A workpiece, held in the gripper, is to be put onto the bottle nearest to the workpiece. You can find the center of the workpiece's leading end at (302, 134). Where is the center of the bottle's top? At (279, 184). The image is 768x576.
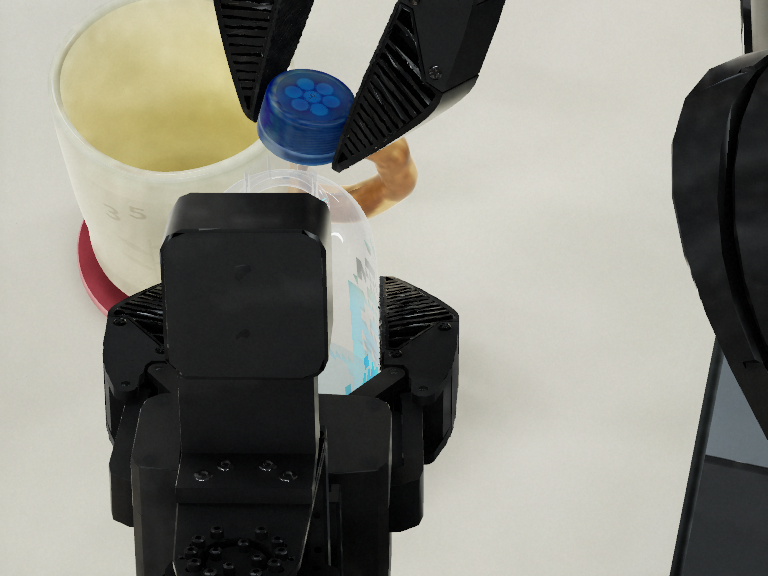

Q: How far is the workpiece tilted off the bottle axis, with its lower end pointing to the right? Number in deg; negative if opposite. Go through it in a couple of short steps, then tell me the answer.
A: Lower end at (302, 134)
10 mm back along its center line: (308, 111)
If it were straight, that would be at (301, 116)
The difference has a component of 7.1 px to the right
At about 3.07 px/mm, that's 7.1 / 3.07 = 2.3 mm
Its rear end leans asin(2.3 / 10) = 13° that way, so its lower end points to the left
Final answer: -13
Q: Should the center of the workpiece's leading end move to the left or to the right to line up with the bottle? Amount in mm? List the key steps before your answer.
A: Lower end at (302, 134), bottle at (279, 184)
Gap along the axis ≈ 13.0 mm
Pushed straight on, it lands at (304, 158)
Its miss has a component of 26.4 px to the right
Scale that way ≈ 3.02 px/mm
Offset = 26.4 / 3.02 = 8.7 mm
Final answer: left, 8.7 mm
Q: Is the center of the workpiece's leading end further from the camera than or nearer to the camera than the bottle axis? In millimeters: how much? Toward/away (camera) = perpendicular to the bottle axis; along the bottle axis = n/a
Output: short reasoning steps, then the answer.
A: Lower end at (302, 134), bottle at (279, 184)
Gap along the axis ≈ 13.0 mm
Pushed straight on, it lands at (304, 158)
Its miss has a component of 24.1 px further from the camera
Scale that way ≈ 2.45 px/mm
Offset = 24.1 / 2.45 = 9.8 mm
Final answer: further, 9.8 mm
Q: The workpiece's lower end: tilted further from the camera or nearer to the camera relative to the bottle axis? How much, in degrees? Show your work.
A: If it were straight, the workpiece would be seen about 37° from end-on
It's seen about 50° from end-on
Its rear end leans 50 - 37 = 13° further from the camera, so its lower end points nearer to the camera
Final answer: nearer, 13°
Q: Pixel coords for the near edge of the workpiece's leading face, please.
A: (307, 166)
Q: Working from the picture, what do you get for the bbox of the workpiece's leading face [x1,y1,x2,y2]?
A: [256, 103, 349, 166]
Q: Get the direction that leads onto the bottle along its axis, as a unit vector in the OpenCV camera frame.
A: [0.02, 0.55, 0.83]
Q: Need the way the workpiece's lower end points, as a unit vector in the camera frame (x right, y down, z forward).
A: [-0.20, 0.71, 0.67]
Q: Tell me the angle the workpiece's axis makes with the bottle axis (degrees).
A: 18°
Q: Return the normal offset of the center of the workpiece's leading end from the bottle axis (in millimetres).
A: 13.2 mm
